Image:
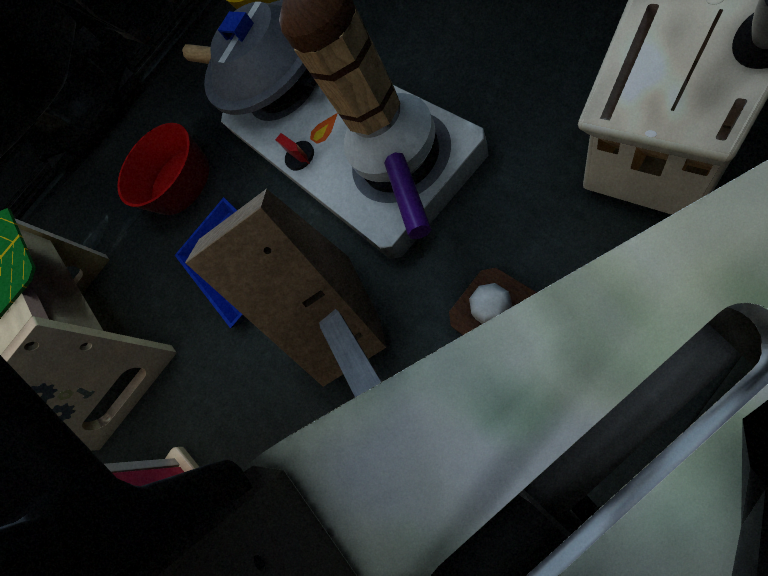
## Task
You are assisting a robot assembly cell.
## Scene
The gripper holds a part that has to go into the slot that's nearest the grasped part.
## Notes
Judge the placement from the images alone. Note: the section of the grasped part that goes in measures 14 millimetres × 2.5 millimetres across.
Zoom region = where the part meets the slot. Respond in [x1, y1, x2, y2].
[240, 210, 430, 400]
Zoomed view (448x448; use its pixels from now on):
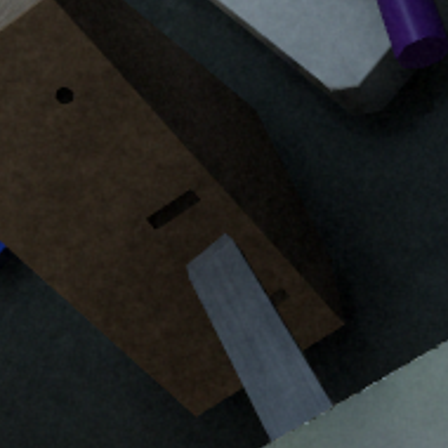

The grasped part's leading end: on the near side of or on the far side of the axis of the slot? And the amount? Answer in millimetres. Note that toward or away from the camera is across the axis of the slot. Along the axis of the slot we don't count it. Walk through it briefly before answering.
Leading end at [207, 249], slot at [173, 209]
Gap along the axis ≈ 40.1 mm
Pushed straight in, it lands at [201, 169]
Its miss has a component of 39.1 px to the near side
Scale that way ≈ 3.04 px/mm
Offset = 39.1 / 3.04 = 12.9 mm
So: near side, 12.9 mm

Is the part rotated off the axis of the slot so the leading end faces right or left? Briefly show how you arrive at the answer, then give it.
Leading end at [207, 249]
50 mm back along its center line: [277, 377]
If it were straight, that would be at [216, 390]
The difference has a component of 62.5 px right
At about 4.99 px/mm, that's 62.5 / 4.99 = 12.5 mm
Its rear end leans asin(12.5 / 50) = 14° that way, so its leading end points left
So: left

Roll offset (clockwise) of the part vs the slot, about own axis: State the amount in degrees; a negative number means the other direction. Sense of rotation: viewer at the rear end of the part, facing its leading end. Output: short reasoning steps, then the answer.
Across its leading end, its midline runs from [186, 267] to [227, 232]
Matched to the slot, that would run from [186, 267] to [227, 232]
So it's rolled about 0°
So: 0

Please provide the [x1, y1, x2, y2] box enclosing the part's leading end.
[185, 231, 228, 268]

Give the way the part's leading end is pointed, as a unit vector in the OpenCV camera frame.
[-0.40, -0.46, 0.79]

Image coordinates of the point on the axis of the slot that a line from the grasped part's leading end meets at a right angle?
[174, 294]
